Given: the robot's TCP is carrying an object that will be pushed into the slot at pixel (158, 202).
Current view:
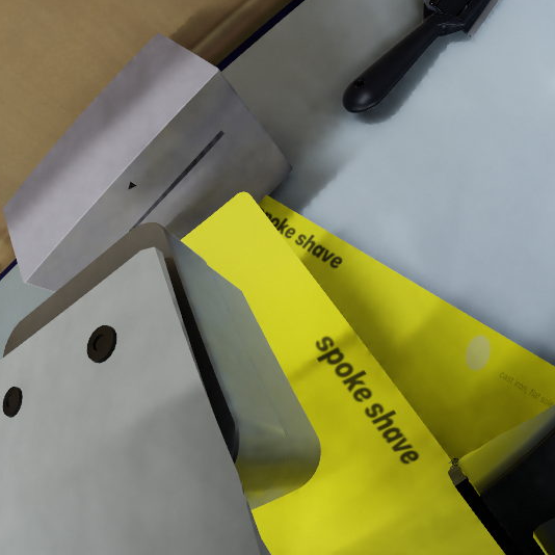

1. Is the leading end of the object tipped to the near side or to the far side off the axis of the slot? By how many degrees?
Near side, 12 degrees
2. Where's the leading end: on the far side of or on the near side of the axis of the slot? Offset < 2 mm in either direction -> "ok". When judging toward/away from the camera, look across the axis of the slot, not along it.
Far side
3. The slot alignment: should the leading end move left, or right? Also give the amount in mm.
Right, 8.8 mm
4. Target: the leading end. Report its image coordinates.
(166, 251)
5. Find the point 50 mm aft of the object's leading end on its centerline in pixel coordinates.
(238, 368)
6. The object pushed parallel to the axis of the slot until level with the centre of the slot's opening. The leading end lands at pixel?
(142, 219)
